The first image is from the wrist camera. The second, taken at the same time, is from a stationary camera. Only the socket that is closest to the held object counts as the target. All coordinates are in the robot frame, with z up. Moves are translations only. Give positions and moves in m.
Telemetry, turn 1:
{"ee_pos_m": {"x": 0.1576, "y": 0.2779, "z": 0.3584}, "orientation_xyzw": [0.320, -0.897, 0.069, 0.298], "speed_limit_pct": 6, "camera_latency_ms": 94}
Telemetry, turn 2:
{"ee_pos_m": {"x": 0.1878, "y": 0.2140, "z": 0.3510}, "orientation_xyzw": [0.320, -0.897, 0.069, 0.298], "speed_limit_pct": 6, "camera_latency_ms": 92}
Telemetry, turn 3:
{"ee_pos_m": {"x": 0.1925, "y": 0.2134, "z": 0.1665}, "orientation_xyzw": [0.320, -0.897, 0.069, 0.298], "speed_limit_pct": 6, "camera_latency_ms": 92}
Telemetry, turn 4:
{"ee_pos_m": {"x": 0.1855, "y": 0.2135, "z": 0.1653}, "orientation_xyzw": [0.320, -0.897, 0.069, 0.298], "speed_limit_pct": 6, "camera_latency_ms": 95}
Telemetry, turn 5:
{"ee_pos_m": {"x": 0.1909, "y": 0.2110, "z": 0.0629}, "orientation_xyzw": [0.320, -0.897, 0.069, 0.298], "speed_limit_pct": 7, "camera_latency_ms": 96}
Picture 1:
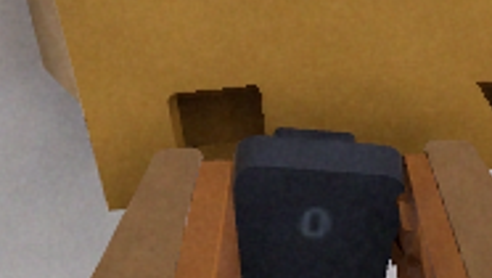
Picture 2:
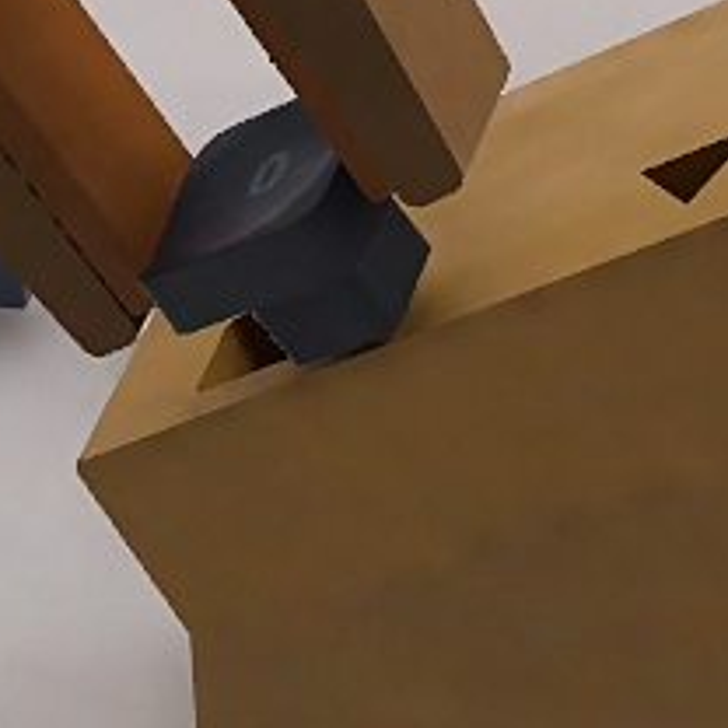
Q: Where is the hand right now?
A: {"x": 0.1909, "y": 0.2110, "z": 0.0629}
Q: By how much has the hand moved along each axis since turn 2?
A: {"x": 0.0031, "y": -0.0030, "z": -0.2881}
